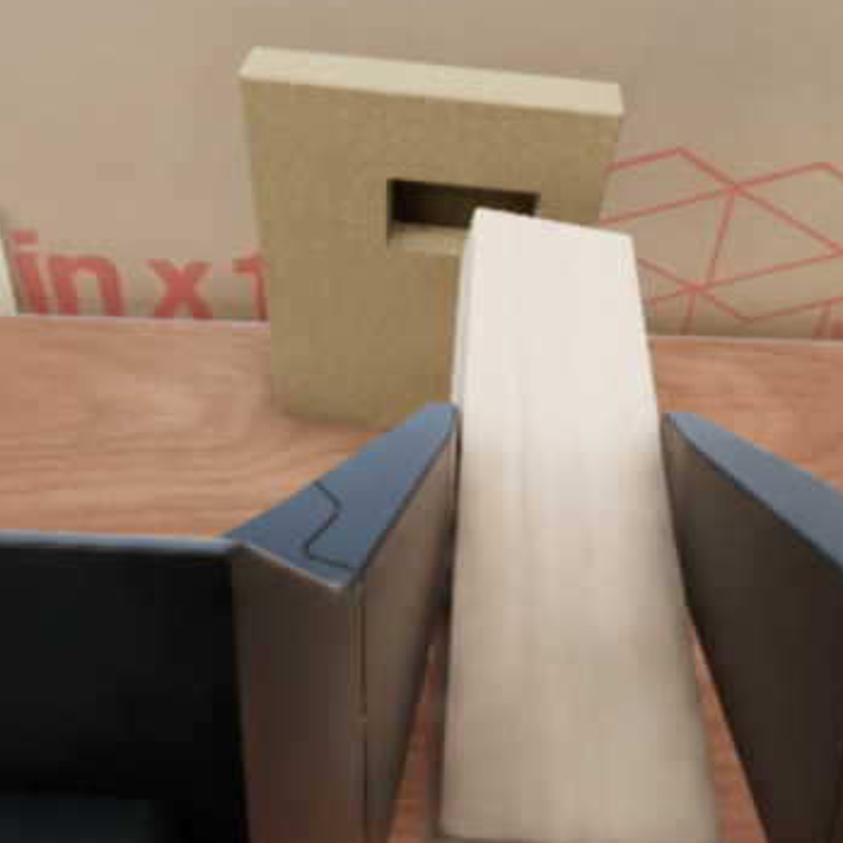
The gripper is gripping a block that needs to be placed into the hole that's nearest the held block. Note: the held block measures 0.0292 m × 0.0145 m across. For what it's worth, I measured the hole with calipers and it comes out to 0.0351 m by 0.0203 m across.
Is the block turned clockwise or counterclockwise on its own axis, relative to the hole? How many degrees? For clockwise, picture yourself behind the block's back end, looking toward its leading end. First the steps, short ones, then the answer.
Across its leading end, its midline runs from (467, 233) to (619, 260)
Matched to the hole, that would run from (466, 240) to (621, 254)
So it's rolled about 7° clockwise
So: 7° clockwise

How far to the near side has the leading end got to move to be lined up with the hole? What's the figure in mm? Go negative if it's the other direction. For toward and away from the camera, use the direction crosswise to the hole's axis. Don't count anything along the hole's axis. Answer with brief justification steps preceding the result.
Leading end at (544, 247), hole at (461, 221)
Gap along the axis ≈ 28.7 mm
Pushed straight in, it lands at (541, 163)
Its miss has a component of 61.2 px to the near side
Scale that way ≈ 3.68 px/mm
Offset = 61.2 / 3.68 = 16.6 mm
So: -16.6

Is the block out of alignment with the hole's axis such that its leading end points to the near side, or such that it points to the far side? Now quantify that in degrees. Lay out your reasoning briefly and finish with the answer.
Leading end at (544, 247)
50 mm back along its center line: (552, 498)
If it were straight, that would be at (552, 479)
The difference has a component of 20.4 px to the far side
At about 4.16 px/mm, that's 20.4 / 4.16 = 4.9 mm
Its back end leans asin(4.9 / 50) = 6° that way, so its leading end points to the near side
So: 6° to the near side

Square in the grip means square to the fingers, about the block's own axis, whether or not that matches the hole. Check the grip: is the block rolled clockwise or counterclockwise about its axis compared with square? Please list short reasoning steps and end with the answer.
Across its leading end, its midline runs from (467, 233) to (619, 260)
Square in the fingers, that would run from (466, 245) to (623, 249)
So it's rolled about 12° clockwise
So: Clockwise

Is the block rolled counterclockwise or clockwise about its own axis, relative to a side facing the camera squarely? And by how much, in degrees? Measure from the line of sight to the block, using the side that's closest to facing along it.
17° clockwise
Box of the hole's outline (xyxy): [385, 177, 543, 262]
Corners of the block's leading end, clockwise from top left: (475, 205), (632, 233), (606, 285), (460, 260)
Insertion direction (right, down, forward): [0.06, -0.64, 0.76]
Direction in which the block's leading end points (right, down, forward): [0.05, -0.71, 0.70]
